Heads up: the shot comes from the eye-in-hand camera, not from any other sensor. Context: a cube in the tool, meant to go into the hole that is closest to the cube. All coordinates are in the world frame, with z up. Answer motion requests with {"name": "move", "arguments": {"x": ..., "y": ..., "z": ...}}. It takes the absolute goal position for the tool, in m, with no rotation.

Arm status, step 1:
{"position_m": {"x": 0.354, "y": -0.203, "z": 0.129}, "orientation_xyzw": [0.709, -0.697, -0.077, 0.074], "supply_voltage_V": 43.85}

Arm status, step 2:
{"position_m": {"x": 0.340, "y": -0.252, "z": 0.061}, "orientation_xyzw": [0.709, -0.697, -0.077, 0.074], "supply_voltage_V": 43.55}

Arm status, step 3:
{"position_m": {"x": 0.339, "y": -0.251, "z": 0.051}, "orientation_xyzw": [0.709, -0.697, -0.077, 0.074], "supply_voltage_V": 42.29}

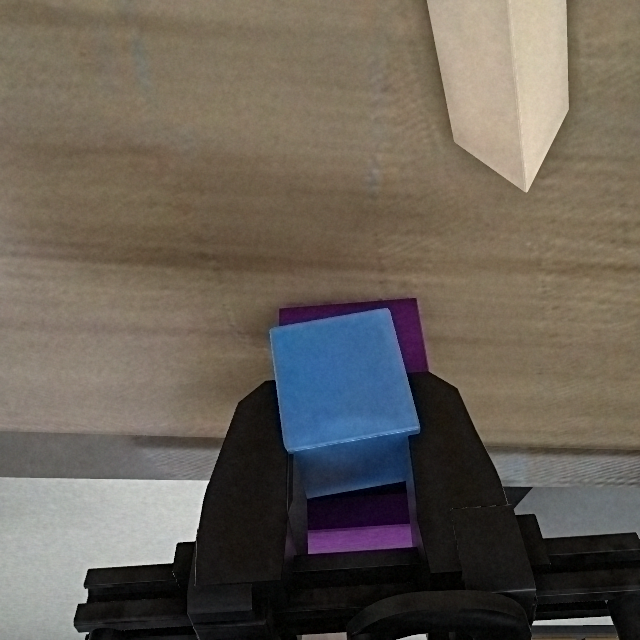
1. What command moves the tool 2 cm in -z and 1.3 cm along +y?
{"name": "move", "arguments": {"x": 0.339, "y": -0.238, "z": 0.031}}

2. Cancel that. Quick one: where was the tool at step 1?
{"x": 0.354, "y": -0.203, "z": 0.129}

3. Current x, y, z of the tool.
{"x": 0.339, "y": -0.251, "z": 0.051}

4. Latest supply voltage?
42.29 V
